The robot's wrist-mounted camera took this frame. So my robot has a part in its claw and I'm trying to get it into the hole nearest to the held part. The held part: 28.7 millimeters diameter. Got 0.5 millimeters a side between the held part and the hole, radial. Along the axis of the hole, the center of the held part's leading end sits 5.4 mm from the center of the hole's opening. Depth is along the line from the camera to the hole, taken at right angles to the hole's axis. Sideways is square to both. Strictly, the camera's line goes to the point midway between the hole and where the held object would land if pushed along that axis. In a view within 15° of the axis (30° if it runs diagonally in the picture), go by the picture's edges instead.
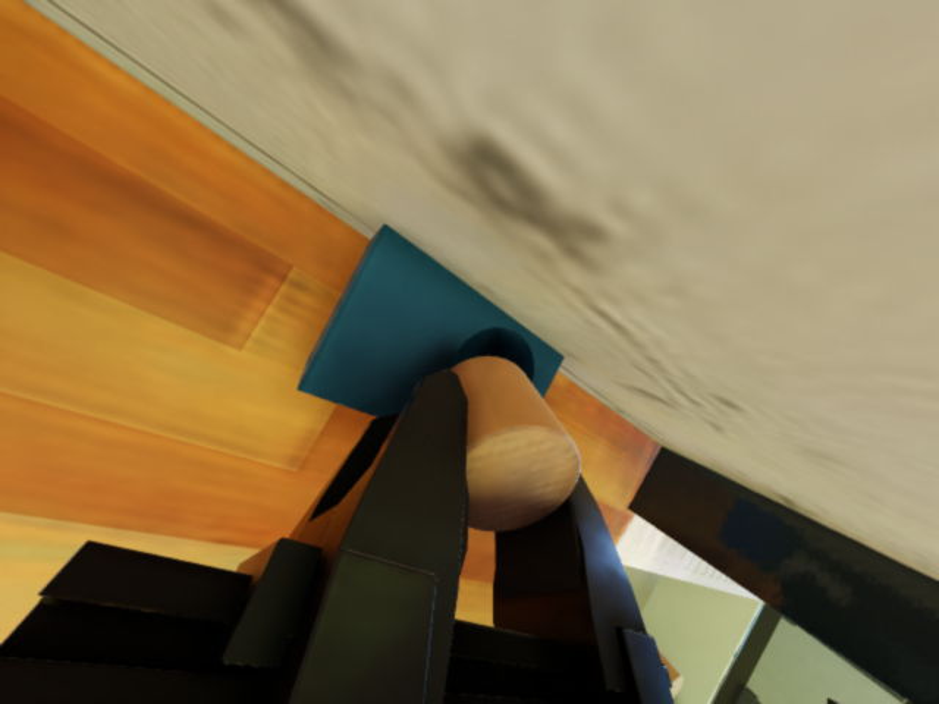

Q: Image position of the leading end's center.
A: [481, 400]
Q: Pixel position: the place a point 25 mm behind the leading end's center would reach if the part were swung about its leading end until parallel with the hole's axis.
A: [535, 442]
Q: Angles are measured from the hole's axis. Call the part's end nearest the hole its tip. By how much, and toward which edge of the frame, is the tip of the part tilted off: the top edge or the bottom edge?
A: 18° toward the top edge
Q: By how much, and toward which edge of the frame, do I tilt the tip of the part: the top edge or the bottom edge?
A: 18° toward the bottom edge
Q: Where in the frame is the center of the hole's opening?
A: [494, 375]
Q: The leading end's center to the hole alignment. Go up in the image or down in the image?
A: up
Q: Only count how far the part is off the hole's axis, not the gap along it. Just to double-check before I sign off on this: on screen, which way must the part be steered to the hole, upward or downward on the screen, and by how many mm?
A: Upward, 8 mm
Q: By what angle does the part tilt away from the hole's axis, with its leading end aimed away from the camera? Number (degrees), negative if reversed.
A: +3
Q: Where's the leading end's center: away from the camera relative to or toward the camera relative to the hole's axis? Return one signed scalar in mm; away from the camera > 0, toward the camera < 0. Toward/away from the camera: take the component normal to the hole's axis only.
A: -2
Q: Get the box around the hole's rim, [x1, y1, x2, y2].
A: [448, 327, 534, 420]
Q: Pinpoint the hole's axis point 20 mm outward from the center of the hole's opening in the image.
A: [534, 397]
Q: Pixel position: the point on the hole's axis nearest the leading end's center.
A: [503, 380]
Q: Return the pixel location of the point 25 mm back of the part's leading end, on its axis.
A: [508, 468]
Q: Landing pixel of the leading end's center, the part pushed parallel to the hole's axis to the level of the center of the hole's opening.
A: [473, 394]
